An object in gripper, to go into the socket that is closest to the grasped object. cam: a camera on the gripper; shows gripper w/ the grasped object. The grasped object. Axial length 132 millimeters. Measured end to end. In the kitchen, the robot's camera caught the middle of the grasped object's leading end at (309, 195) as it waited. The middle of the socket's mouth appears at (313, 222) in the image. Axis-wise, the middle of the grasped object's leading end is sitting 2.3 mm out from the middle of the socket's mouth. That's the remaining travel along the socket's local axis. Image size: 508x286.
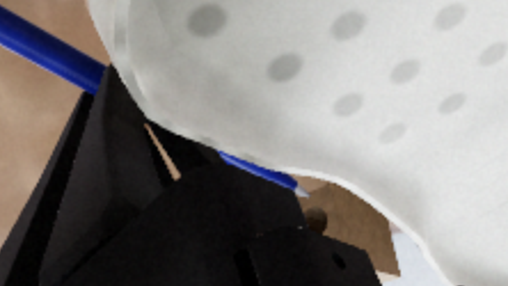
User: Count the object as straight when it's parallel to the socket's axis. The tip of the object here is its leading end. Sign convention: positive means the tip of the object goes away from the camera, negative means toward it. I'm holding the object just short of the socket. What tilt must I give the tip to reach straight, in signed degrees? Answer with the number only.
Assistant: 14
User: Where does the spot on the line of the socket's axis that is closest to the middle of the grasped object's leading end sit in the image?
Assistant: (309, 221)
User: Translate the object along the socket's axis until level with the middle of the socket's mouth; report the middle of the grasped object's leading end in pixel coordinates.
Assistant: (312, 197)
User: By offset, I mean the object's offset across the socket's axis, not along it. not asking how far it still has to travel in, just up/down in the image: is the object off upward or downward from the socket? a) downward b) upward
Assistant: b
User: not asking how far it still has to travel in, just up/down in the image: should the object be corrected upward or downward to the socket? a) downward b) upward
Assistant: a
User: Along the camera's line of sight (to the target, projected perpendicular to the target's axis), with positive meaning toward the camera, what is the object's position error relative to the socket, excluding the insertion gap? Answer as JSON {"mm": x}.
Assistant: {"mm": -3.4}
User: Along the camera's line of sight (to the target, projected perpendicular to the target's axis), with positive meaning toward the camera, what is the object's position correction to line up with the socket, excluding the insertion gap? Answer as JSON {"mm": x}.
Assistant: {"mm": 3.4}
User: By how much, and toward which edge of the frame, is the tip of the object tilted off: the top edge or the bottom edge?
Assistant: 7° toward the bottom edge
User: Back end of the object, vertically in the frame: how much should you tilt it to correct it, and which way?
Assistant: 7°, down
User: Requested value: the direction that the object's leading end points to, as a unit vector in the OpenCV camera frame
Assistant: [0.67, 0.43, 0.61]
